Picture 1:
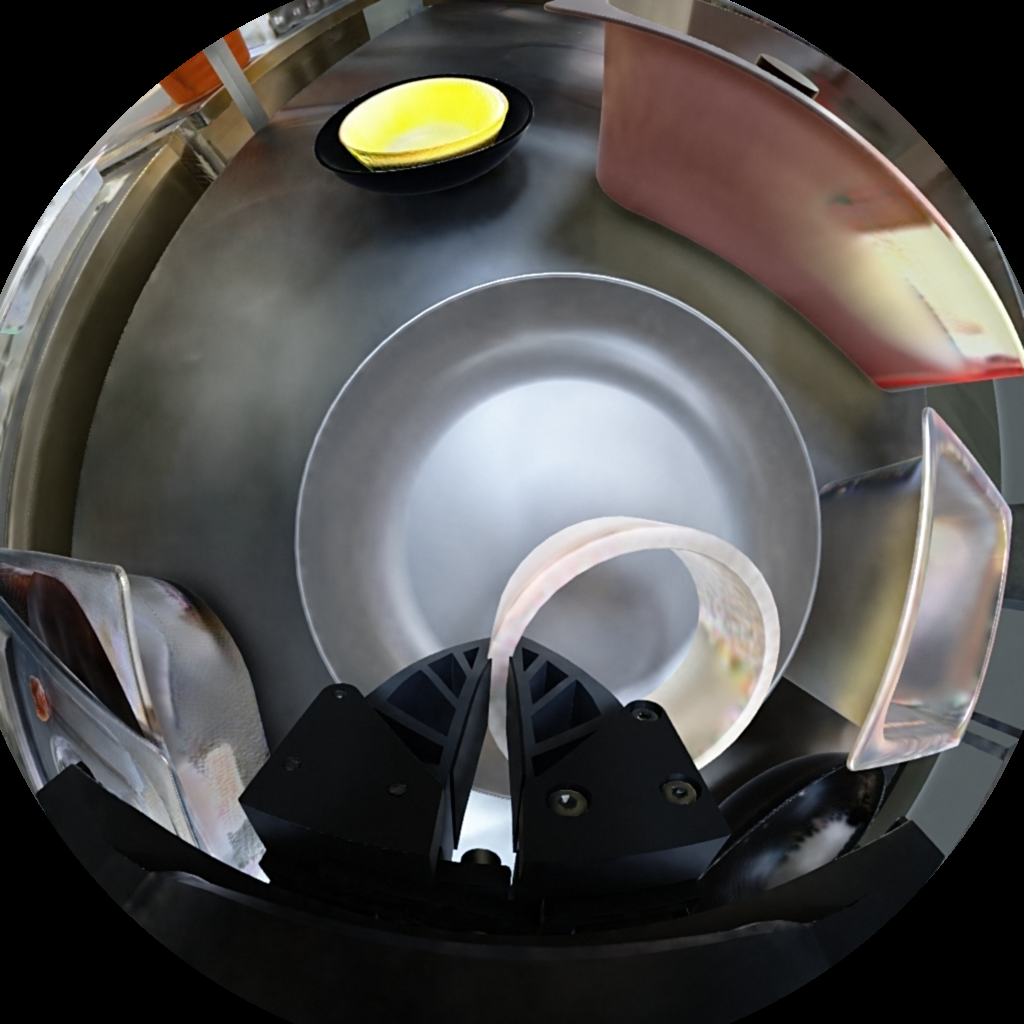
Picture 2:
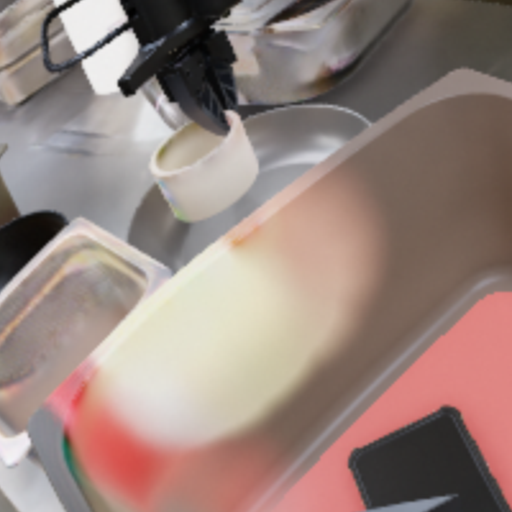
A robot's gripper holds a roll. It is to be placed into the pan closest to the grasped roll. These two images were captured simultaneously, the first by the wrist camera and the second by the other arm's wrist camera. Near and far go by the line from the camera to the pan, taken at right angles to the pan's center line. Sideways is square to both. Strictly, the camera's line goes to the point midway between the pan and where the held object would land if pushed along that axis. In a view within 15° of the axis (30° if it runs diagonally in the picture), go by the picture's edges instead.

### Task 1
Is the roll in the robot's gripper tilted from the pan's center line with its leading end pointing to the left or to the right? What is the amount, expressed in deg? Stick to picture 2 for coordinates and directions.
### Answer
2 deg right
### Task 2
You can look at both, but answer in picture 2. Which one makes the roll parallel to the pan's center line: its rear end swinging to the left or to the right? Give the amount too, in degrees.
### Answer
2 deg right
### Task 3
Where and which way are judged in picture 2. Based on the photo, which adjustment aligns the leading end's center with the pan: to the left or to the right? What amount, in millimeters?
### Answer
26.3 mm right
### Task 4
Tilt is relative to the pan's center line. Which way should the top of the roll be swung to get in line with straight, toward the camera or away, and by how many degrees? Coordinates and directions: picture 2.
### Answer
Toward the camera, 3°
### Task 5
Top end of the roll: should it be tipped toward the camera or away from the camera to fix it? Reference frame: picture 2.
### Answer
toward
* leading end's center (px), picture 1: (609, 629)
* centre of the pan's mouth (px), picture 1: (591, 549)
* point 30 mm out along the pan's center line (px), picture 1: (611, 555)
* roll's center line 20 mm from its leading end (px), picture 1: (623, 647)
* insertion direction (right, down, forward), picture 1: [-0.01, 0.02, 1.00]
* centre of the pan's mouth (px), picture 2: (247, 187)
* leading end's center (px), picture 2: (215, 187)
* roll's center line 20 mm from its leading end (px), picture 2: (206, 168)
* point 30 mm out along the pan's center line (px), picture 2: (235, 158)
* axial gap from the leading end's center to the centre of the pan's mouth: 5.1 mm
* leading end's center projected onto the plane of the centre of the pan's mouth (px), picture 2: (217, 191)
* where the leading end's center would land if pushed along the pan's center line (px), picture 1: (606, 625)
